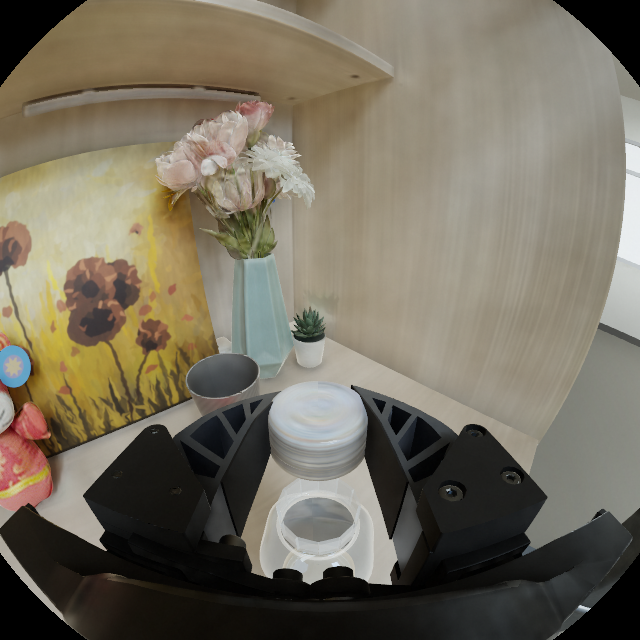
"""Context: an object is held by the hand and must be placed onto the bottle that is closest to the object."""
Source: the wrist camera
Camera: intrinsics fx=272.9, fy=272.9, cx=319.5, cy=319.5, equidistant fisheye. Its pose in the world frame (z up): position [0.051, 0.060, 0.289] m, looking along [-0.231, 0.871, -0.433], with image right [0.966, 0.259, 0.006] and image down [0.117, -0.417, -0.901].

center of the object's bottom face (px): (318, 443)
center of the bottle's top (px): (318, 507)
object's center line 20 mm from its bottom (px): (318, 408)
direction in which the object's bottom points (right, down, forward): [0.00, 0.94, 0.35]
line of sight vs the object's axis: 43.3°
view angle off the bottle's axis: 25.0°
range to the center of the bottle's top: 12.2 cm
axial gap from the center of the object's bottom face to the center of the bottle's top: 1.7 cm
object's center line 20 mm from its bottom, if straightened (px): (318, 411)
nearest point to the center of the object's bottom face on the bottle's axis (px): (318, 488)
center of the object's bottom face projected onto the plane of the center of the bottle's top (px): (318, 465)
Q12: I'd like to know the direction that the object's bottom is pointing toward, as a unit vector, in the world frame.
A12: [0.03, -0.08, -1.00]
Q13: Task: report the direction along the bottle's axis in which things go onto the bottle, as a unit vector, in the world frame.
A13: [0.00, 0.00, -1.00]
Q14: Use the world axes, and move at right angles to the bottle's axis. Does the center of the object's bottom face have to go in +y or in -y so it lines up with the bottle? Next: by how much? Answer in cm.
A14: -y, 2.2 cm
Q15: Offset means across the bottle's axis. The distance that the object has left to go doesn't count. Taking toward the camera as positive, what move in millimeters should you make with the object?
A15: 22 mm
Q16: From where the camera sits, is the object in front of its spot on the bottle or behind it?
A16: behind
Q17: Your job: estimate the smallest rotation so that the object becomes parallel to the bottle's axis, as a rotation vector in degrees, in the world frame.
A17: [5, 2, 0]
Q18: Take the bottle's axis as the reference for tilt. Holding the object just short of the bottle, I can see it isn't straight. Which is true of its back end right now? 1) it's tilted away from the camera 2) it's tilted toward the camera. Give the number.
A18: 1
